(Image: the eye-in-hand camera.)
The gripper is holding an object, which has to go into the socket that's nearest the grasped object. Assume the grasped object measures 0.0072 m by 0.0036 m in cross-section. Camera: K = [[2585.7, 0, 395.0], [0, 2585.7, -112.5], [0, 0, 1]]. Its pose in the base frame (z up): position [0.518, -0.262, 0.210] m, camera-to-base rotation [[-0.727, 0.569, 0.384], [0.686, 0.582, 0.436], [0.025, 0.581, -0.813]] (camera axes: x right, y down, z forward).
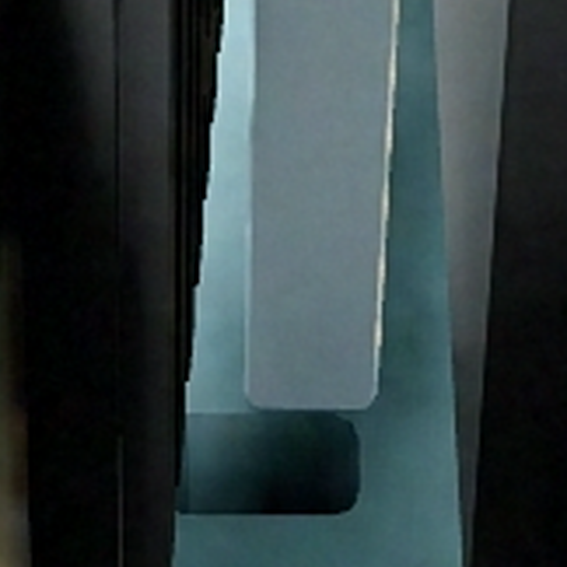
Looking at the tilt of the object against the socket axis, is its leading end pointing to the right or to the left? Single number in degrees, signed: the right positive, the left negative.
0
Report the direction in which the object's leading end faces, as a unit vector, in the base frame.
[0.72, 0.70, 0.03]
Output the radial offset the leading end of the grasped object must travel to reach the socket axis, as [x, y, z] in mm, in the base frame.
[1.8, -1.9, 2.0]
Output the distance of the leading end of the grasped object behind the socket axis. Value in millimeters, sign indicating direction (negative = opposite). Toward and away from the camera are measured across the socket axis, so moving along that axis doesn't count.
2
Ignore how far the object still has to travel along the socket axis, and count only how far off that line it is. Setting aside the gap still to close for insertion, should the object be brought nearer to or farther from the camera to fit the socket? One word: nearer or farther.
nearer
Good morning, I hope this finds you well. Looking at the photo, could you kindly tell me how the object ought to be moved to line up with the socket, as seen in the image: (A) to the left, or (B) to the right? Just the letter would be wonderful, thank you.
A
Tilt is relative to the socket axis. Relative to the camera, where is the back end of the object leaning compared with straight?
Away from the camera
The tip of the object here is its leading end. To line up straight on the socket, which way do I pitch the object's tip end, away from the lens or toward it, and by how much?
Away from the lens, 2°
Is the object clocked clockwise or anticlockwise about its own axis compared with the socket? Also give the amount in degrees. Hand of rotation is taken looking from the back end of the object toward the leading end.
clockwise, 1°
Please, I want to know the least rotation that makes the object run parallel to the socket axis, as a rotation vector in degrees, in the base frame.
[-1, 1, 0]
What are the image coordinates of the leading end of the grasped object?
(310, 391)
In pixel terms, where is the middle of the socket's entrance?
(260, 463)
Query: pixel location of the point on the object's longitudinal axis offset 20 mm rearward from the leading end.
(320, 105)
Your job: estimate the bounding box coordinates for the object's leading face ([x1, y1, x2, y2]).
[244, 367, 376, 416]
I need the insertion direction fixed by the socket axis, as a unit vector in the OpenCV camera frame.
[-0.05, 0.81, 0.58]
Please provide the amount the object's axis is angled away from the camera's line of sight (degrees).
45°
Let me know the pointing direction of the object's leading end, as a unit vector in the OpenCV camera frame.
[-0.04, 0.83, 0.56]
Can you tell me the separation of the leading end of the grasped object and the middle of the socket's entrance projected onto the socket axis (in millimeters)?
4 mm
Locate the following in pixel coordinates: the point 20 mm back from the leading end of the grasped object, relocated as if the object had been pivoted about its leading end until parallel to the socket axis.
(321, 113)
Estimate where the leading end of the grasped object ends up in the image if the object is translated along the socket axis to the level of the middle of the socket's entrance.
(308, 437)
